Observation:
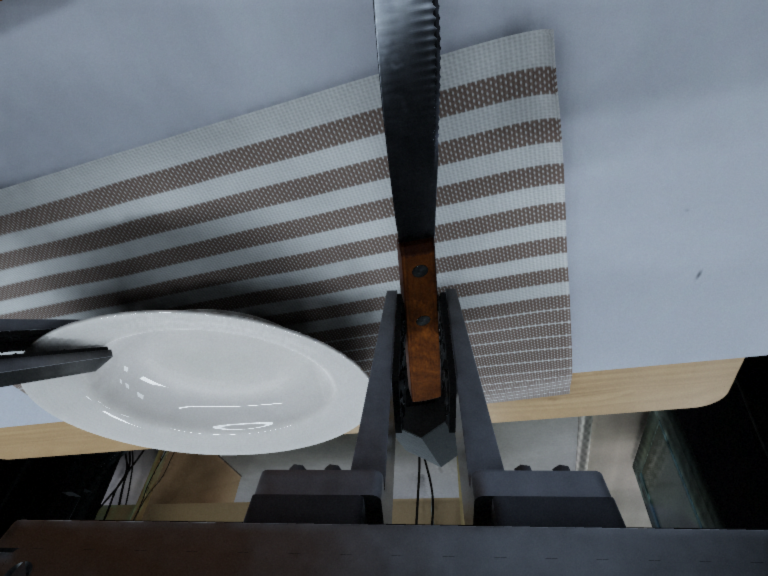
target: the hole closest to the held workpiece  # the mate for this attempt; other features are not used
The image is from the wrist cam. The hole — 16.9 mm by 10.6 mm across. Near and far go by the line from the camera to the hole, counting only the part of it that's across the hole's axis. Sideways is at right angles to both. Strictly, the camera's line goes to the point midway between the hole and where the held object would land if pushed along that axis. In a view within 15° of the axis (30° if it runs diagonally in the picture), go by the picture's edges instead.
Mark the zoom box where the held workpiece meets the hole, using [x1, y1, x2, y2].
[340, 300, 480, 440]
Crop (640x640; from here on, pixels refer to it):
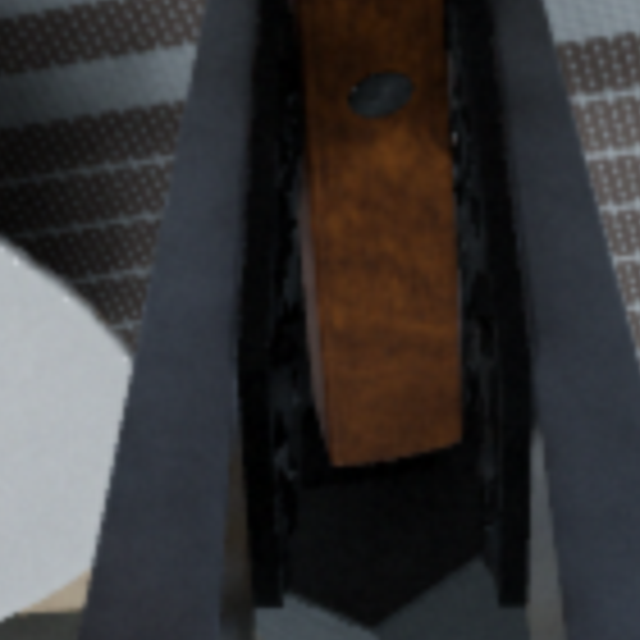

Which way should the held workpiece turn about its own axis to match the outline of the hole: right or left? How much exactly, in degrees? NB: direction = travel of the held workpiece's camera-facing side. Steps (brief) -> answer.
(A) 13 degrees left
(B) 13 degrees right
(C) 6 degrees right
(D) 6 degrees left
Across its leading end, its midline runs from [325, 437] to [460, 408]
Matched to the hole, that would run from [323, 423] to [463, 422]
So it's rolled about 13° right
Answer: A

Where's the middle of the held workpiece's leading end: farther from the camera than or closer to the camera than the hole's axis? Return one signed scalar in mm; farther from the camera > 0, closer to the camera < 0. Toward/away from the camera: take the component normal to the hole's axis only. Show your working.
Leading end at [393, 423], hole at [372, 437]
Gap along the axis ≈ 5.0 mm
Pushed straight in, it lands at [407, 447]
Its miss has a component of 25.9 px closer to the camera
Scale that way ≈ 7.55 px/mm
Offset = 25.9 / 7.55 = 3.4 mm
Answer: -3.4

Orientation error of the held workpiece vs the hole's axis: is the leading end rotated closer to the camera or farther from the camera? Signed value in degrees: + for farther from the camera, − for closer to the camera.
7

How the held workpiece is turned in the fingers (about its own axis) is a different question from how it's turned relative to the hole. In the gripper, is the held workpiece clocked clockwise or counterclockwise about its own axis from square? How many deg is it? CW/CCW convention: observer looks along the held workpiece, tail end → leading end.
12 degrees counterclockwise

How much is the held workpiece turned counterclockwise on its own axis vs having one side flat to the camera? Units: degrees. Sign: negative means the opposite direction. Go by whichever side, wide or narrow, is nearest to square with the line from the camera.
11

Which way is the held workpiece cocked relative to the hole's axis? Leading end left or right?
left
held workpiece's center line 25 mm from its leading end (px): [384, 289]
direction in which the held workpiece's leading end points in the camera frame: [0.10, 0.70, 0.71]
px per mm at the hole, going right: 8.9
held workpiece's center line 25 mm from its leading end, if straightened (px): [318, 294]
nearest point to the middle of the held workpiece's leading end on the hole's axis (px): [358, 414]
